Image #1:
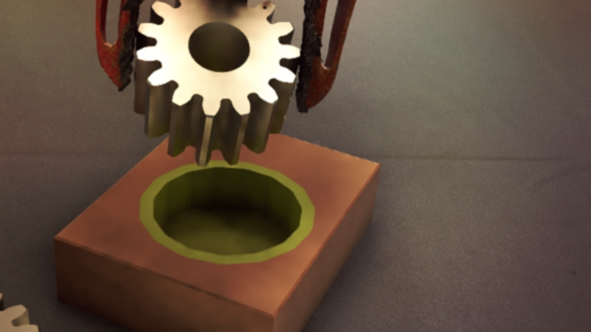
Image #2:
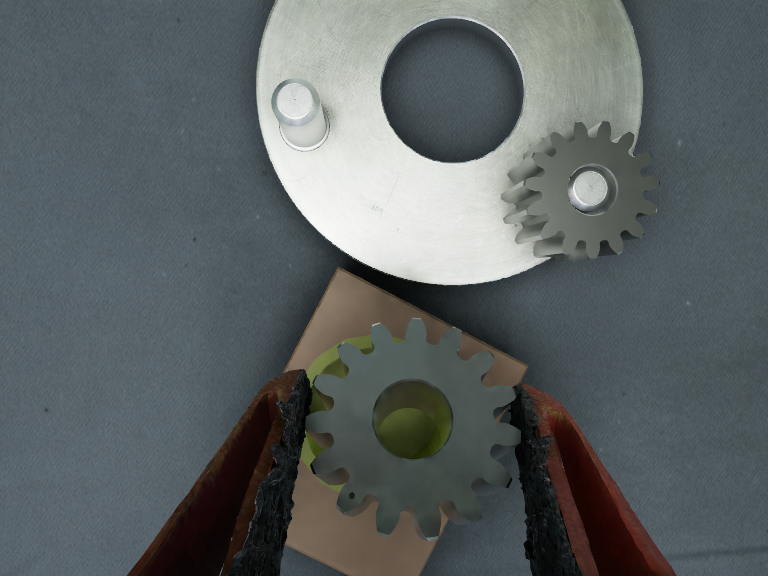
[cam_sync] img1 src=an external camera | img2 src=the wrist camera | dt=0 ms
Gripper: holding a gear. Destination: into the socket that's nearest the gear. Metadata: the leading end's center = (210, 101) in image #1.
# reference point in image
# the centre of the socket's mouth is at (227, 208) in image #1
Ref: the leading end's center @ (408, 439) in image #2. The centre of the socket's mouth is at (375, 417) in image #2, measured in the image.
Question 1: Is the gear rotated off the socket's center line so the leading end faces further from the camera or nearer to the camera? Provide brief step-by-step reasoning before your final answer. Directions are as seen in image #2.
Leading end at (408, 439)
20 mm back along its center line: (411, 423)
If it were straight, that would be at (418, 472)
The difference has a component of 45.7 px nearer to the camera
At about 4.94 px/mm, that's 45.7 / 4.94 = 9.3 mm
Its rear end leans asin(9.3 / 20) = 28° that way, so its leading end points further from the camera
Answer: Further
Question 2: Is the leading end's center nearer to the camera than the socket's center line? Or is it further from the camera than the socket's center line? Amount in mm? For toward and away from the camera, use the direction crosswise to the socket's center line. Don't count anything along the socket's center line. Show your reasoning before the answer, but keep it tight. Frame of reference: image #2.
Image #2: leading end at (408, 439), socket at (375, 417)
Image #1: leading end at (210, 101), socket at (227, 208)
Let g be the gap along the axis, d the offset away from image #2's camera, and s the offset to the right in image #2
s ≈ 7.8 mm
In image #2 it looks 5.9 mm out along the axis: 0.28 g + 0.96 d - 0.08 s = 5.9
In image #1 it looks 29.3 mm out along the axis: 0.81 g + 0.57 d - 0.14 s = 29.3
Solving: g = 41.2 mm, d = -5.2 mm
Answer: 5.2 mm nearer
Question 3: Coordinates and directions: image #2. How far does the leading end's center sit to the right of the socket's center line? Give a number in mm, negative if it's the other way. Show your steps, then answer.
Leading end at (408, 439), socket at (375, 417)
Gap along the axis ≈ 40.9 mm
Pushed straight in, it lands at (396, 398)
Its miss has a component of 24.3 px to the right
Scale that way ≈ 3.12 px/mm
Offset = 24.3 / 3.12 = 7.8 mm
Answer: 7.8
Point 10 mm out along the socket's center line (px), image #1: (229, 181)
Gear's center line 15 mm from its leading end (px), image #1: (215, 69)
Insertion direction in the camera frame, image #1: [-0.09, 0.83, 0.54]
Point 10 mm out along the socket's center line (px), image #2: (376, 427)
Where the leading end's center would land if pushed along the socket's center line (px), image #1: (205, 219)
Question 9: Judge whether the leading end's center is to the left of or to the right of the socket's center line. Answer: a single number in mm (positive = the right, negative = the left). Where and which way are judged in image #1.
-6.5
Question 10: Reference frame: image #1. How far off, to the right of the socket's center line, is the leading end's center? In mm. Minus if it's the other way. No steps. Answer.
-6.5
